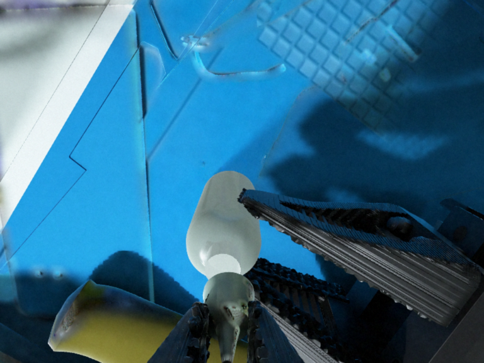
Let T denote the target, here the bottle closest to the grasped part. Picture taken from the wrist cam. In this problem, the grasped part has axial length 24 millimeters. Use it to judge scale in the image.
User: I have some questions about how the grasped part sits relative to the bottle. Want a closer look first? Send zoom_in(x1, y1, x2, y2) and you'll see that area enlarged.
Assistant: zoom_in(110, 173, 300, 363)
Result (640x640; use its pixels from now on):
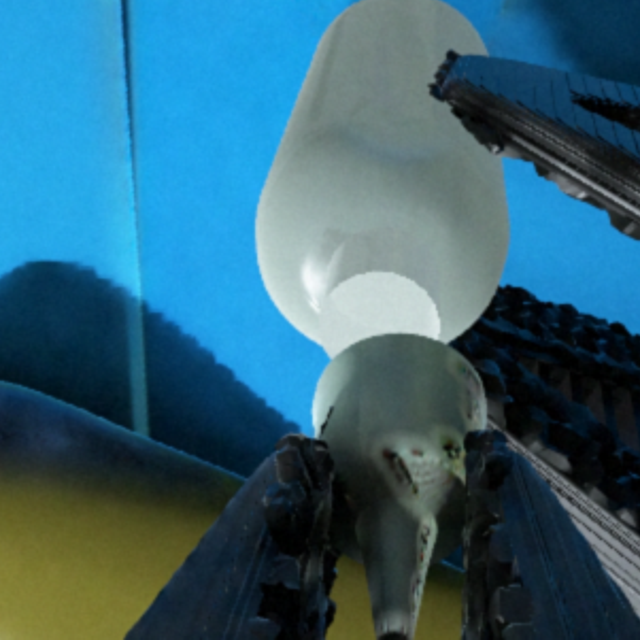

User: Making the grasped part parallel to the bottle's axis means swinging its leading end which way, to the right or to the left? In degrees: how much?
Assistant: 1 deg right

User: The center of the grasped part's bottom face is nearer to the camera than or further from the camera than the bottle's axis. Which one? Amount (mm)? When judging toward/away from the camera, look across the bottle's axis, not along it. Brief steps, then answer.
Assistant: Leading end at (400, 403), bottle at (379, 327)
Gap along the axis ≈ 4.8 mm
Pushed straight on, it lands at (402, 372)
Its miss has a component of 44.0 px further from the camera
Scale that way ≈ 10.02 px/mm
Offset = 44.0 / 10.02 = 4.4 mm
Final answer: 4.4 mm further

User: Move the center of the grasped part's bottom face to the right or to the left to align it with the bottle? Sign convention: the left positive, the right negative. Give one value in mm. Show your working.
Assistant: Leading end at (400, 403), bottle at (379, 327)
Gap along the axis ≈ 4.8 mm
Pushed straight on, it lands at (402, 372)
Its miss has a component of 26.6 px to the right
Scale that way ≈ 11.21 px/mm
Offset = 26.6 / 11.21 = 2.4 mm
Final answer: 2.4

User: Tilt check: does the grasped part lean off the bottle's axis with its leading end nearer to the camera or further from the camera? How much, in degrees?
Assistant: 8 deg nearer

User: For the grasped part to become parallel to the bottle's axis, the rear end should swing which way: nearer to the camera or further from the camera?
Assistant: Nearer
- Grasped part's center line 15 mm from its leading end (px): (395, 540)
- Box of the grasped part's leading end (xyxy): [313, 331, 486, 470]
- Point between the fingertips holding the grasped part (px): (397, 505)
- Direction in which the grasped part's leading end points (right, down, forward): [-0.01, -0.39, 0.92]
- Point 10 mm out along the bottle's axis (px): (372, 389)
